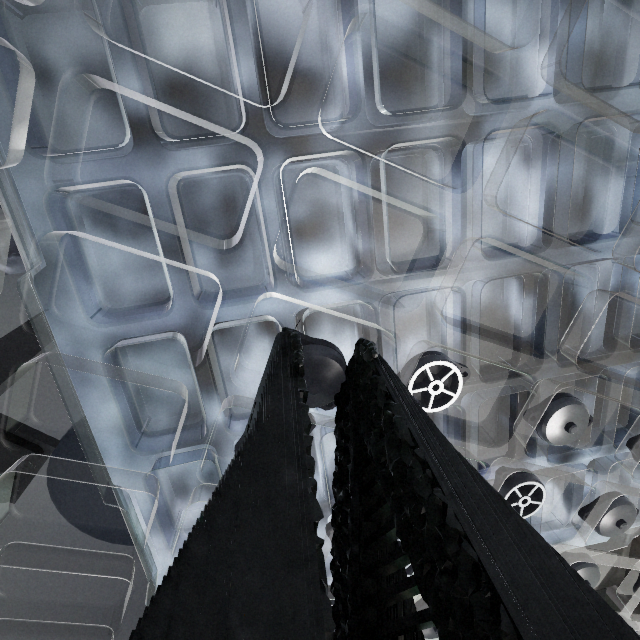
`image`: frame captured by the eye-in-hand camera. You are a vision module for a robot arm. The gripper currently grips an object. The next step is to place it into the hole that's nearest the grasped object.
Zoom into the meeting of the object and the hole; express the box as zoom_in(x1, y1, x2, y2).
zoom_in(180, 150, 550, 520)
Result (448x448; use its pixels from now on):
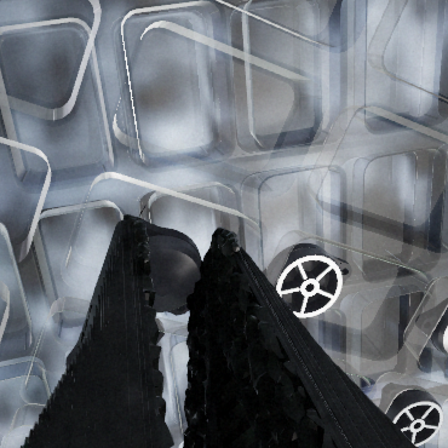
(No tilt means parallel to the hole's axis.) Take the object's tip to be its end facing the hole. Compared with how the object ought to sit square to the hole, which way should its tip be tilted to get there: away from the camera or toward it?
Away from the camera
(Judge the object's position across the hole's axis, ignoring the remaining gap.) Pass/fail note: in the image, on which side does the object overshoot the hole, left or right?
Left
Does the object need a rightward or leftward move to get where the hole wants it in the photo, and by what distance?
Rightward, 2.9 mm
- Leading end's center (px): (157, 265)
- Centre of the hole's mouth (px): (166, 253)
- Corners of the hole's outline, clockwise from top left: (95, 171), (271, 225), (227, 322), (58, 282)
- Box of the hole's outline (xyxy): [58, 171, 271, 322]
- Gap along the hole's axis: 4.5 mm
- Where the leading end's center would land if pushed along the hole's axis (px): (154, 256)
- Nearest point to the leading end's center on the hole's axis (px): (170, 262)
